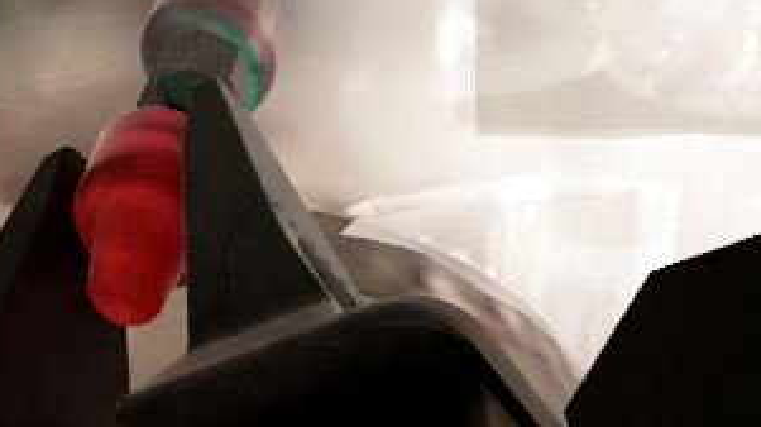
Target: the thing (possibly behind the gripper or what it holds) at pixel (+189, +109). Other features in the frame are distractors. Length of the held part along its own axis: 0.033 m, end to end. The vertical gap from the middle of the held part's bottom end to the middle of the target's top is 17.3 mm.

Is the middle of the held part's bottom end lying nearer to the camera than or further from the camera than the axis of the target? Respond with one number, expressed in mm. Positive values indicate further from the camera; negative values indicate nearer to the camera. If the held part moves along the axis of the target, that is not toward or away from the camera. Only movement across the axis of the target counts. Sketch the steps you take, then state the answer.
Leading end at (165, 170), target at (189, 109)
Gap along the axis ≈ 17.3 mm
Pushed straight on, it lands at (185, 119)
Its miss has a component of 11.1 px further from the camera
Scale that way ≈ 5.65 px/mm
Offset = 11.1 / 5.65 = 2.0 mm
Answer: 2.0
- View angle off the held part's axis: 30°
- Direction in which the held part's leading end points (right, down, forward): [0.21, -0.39, 0.90]
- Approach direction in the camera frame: [0.20, -0.39, 0.90]
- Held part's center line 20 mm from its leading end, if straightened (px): (138, 241)
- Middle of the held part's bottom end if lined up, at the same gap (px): (170, 159)
